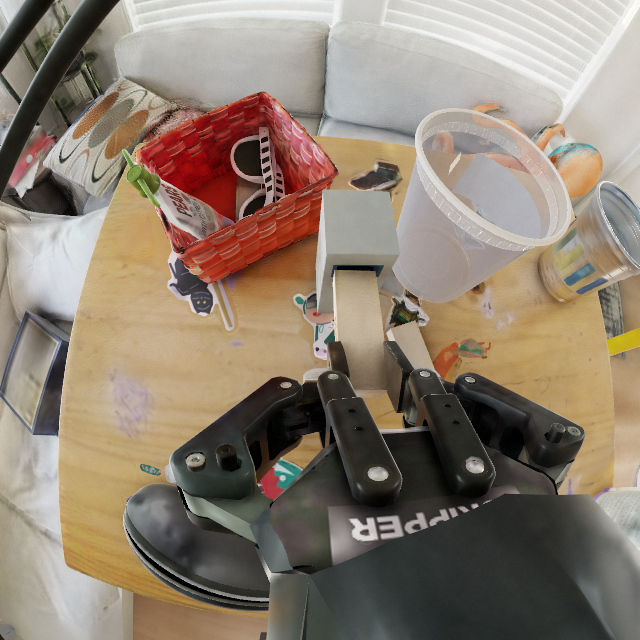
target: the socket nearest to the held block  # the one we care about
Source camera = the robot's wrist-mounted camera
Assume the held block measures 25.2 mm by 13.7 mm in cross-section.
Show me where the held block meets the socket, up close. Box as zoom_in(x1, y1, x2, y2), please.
zoom_in(240, 240, 480, 480)
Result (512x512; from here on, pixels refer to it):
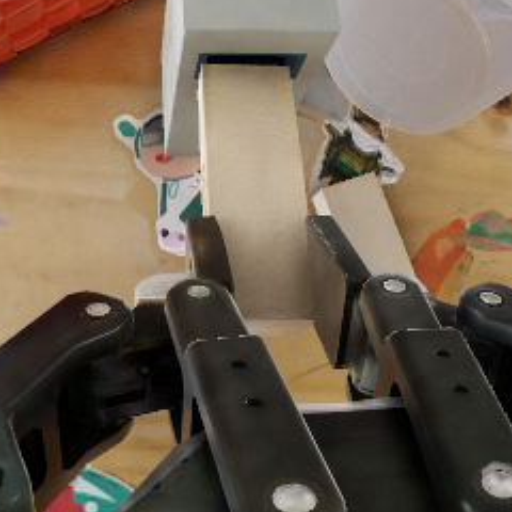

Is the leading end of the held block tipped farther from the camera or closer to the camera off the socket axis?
Farther

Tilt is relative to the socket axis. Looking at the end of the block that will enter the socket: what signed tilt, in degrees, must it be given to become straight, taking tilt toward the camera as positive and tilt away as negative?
13°

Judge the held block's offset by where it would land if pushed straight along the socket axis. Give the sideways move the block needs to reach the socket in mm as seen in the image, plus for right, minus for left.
+2.3 mm

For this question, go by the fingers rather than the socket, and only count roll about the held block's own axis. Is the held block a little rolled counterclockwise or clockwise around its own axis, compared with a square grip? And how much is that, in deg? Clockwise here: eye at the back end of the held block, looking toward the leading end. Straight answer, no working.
0°
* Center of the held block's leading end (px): (242, 78)
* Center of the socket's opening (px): (249, 66)
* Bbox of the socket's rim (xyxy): [202, 55, 298, 77]
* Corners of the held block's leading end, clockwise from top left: (201, 62), (289, 65), (281, 93), (197, 91)
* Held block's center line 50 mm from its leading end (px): (255, 237)
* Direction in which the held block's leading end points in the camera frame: [-0.01, -0.87, 0.50]
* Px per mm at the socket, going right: 3.4
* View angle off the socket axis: 65°
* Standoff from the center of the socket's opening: 3.7 mm
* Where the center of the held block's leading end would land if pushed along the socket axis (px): (241, 67)
